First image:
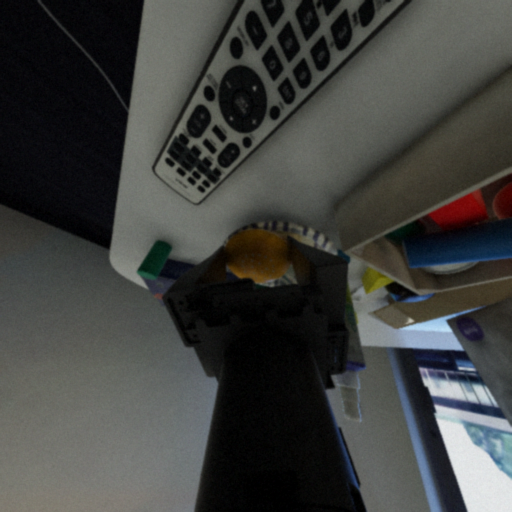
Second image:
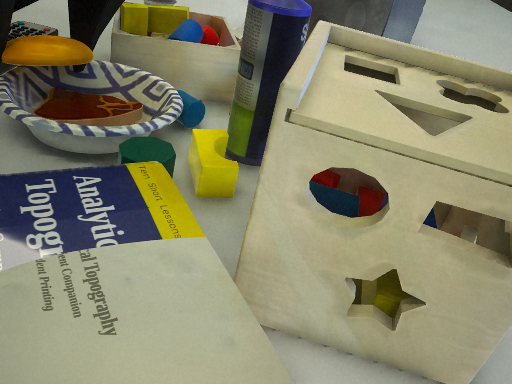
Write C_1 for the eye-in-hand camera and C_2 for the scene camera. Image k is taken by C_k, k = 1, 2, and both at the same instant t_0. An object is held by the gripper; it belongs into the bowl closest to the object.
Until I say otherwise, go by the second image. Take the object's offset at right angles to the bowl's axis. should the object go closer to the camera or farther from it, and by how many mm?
closer to the camera, 24.3 mm
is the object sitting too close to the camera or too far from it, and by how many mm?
too far from the camera, 24.3 mm
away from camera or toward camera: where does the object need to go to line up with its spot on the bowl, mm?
toward camera, 24.3 mm
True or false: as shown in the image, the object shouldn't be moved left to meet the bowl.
True
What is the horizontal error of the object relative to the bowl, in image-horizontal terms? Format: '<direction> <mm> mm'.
left 35.8 mm
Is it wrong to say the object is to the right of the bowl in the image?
Yes
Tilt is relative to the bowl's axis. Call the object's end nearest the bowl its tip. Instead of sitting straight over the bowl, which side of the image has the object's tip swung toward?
Right
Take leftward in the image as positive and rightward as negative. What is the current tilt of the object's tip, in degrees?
-4°
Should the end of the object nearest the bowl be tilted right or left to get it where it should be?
left
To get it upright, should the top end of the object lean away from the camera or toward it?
toward
